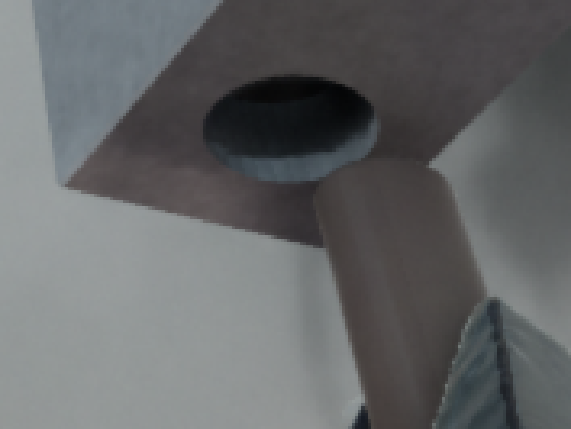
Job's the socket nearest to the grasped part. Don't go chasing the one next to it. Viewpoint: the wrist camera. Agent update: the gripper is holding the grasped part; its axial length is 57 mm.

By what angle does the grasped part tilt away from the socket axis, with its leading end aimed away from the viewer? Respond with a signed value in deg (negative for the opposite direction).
+1
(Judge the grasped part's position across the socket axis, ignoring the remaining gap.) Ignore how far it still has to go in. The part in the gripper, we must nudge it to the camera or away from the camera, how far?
To the camera, 6.7 mm.
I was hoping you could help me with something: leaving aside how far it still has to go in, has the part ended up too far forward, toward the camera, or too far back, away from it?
back
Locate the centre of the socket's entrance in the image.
(293, 131)
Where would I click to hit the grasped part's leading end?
(384, 195)
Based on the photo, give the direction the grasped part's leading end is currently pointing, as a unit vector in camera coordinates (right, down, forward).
[-0.25, -0.67, 0.69]
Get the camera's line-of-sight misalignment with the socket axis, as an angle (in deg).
52°
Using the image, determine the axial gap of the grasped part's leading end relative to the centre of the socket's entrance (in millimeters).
6.0 mm
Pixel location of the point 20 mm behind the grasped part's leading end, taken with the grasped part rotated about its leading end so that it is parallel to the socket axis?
(441, 369)
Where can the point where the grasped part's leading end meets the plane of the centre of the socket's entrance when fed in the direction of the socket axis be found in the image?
(369, 149)
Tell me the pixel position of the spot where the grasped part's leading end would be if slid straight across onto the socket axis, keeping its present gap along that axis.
(306, 178)
